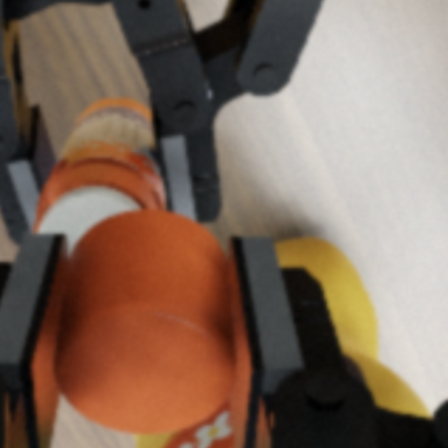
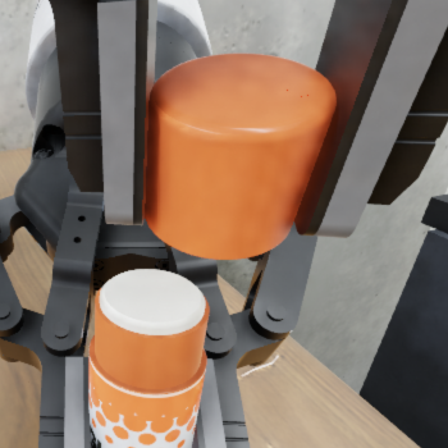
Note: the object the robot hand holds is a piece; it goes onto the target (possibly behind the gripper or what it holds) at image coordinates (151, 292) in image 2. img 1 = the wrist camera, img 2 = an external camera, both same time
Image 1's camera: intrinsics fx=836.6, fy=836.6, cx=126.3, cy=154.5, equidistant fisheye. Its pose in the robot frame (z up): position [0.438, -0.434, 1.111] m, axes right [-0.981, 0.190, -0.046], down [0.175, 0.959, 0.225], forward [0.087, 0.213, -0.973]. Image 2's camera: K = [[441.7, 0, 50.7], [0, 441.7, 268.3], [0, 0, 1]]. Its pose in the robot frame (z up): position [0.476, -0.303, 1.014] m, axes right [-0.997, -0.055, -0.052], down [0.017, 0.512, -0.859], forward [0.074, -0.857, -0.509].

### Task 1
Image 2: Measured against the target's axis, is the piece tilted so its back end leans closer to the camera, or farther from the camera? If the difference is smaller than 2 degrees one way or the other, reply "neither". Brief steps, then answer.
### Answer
If it were straight, the piece would be seen about 67° from end-on
It's seen about 51° from end-on
Its back end leans 67 - 51 = 16° closer to the camera, so its leading end points farther from the camera
Final answer: Closer
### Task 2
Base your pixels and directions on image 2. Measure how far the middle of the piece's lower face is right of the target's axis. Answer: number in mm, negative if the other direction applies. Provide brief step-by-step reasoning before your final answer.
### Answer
Leading end at (215, 209), target at (151, 292)
Gap along the axis ≈ 19.5 mm
Pushed straight on, it lands at (202, 293)
Its miss has a component of 51.3 px right
Scale that way ≈ 4.76 px/mm
Offset = 51.3 / 4.76 = 10.8 mm
Final answer: 10.8
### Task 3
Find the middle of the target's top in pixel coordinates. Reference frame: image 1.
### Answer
(93, 246)
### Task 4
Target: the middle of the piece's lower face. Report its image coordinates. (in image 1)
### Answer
(148, 275)
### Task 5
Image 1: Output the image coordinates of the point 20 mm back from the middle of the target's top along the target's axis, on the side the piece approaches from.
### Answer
(83, 284)
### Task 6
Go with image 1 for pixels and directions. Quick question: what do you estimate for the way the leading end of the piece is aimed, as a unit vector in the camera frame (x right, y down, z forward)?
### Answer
[0.04, -0.50, 0.87]
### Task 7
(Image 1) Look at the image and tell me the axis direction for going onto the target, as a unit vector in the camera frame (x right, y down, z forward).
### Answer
[0.05, -0.23, 0.97]
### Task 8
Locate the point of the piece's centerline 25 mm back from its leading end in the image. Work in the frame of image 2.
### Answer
(240, 83)
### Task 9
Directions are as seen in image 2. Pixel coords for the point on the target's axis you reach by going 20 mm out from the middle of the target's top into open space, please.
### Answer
(157, 208)
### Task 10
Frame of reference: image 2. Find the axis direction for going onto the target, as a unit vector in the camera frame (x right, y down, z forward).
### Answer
[0.05, 0.86, 0.51]
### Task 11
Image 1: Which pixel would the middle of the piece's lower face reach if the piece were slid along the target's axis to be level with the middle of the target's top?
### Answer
(150, 238)
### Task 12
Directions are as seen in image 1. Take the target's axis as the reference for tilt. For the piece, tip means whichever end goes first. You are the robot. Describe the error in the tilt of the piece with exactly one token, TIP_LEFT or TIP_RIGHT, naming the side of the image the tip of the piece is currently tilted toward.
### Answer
TIP_LEFT
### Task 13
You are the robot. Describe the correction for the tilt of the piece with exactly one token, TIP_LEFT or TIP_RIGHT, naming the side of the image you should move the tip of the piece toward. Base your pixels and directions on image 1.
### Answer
TIP_RIGHT
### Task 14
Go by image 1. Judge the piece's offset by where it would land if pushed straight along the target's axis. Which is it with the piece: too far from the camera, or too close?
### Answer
Too close to the camera, 3.3 mm.
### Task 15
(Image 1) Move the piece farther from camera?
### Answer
Yes
